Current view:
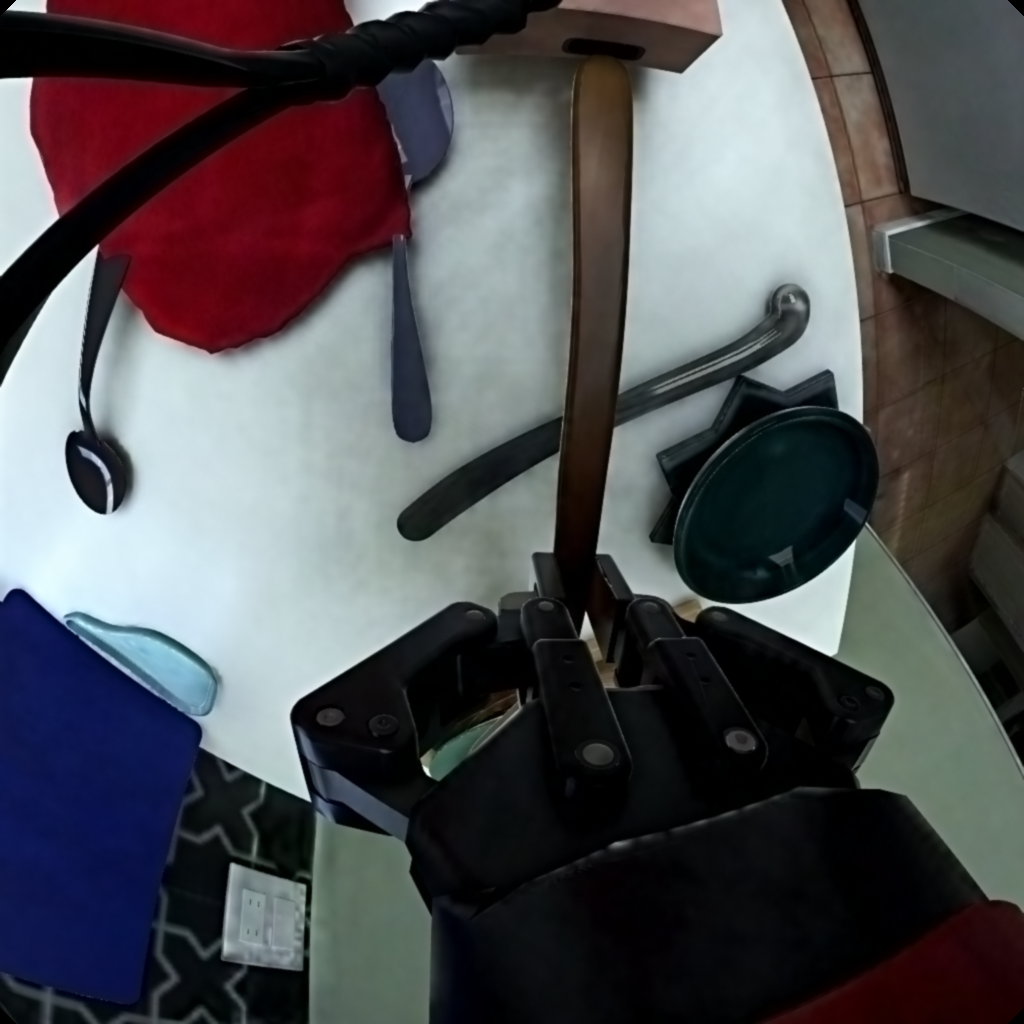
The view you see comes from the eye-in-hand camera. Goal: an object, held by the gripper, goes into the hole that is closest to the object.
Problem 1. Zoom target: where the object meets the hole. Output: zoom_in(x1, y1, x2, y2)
zoom_in(510, 0, 810, 300)
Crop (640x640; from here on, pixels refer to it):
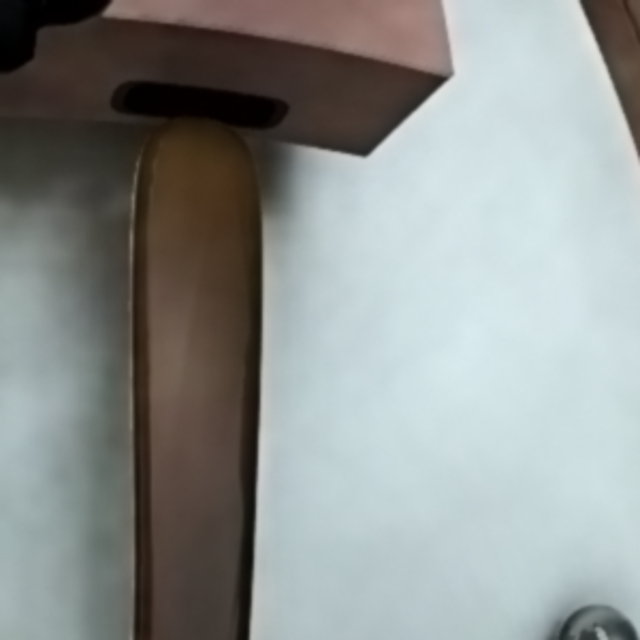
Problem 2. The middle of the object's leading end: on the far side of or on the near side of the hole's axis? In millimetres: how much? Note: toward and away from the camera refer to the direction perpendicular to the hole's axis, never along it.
far side, 3.5 mm
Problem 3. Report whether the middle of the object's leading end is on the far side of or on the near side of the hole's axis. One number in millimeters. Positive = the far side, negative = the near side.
3.5
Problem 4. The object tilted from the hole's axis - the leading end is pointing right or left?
right
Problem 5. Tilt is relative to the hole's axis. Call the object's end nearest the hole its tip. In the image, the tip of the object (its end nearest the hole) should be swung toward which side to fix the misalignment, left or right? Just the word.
left
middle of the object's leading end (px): (199, 121)
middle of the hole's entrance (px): (200, 104)
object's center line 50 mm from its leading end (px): (189, 422)
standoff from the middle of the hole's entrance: 1.0 mm
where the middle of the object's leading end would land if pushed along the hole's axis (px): (199, 116)
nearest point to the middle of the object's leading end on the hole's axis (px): (200, 110)
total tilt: 4 degrees
